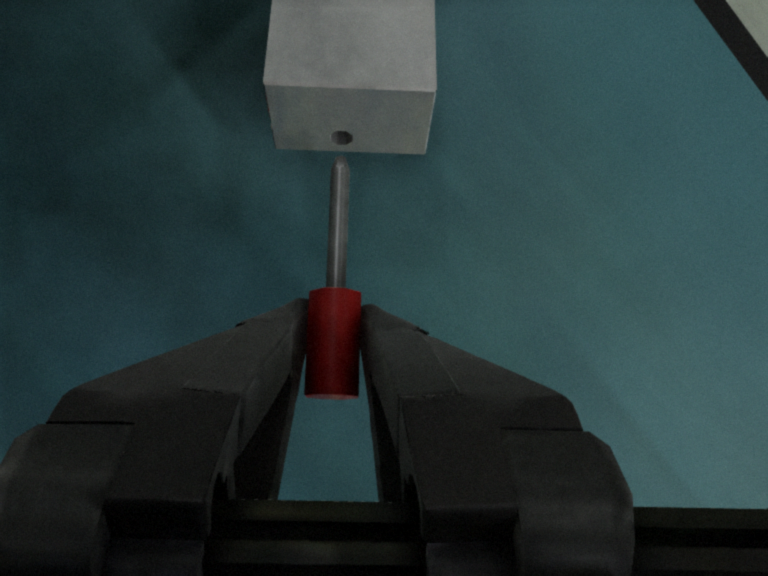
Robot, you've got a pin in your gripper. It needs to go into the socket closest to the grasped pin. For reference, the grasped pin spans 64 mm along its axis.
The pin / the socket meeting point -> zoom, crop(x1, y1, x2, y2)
crop(180, 30, 420, 270)
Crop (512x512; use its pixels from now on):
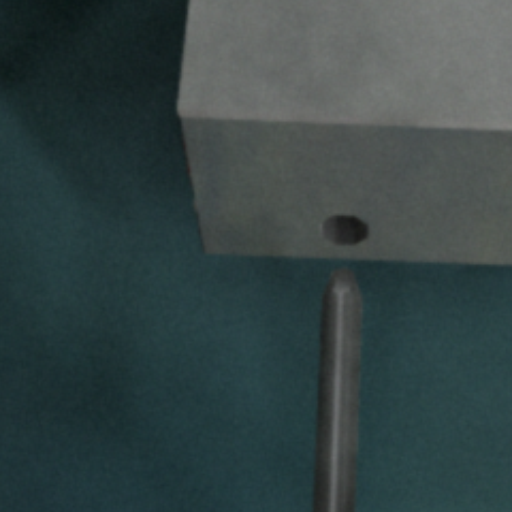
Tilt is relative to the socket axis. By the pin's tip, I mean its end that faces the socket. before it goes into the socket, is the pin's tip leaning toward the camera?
yes
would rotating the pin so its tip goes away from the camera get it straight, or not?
yes
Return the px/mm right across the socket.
7.5
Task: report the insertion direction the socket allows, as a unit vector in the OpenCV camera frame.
[0.01, -0.92, 0.40]
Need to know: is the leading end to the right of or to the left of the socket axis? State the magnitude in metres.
Right, 0.0001 m
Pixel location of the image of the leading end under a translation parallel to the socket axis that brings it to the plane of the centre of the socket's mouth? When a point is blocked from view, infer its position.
(346,197)
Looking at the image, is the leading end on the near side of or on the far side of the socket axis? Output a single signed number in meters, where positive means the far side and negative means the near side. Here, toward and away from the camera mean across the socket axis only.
-0.0069
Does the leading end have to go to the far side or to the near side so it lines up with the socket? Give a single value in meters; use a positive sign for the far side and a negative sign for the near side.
+0.0069
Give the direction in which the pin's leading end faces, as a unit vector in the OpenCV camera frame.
[0.02, -0.97, 0.26]
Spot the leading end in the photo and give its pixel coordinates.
(343,271)
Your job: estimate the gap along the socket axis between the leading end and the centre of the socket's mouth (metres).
0.0114 m
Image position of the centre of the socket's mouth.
(344,230)
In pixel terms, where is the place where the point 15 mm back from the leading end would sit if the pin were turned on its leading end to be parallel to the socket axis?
(338,374)
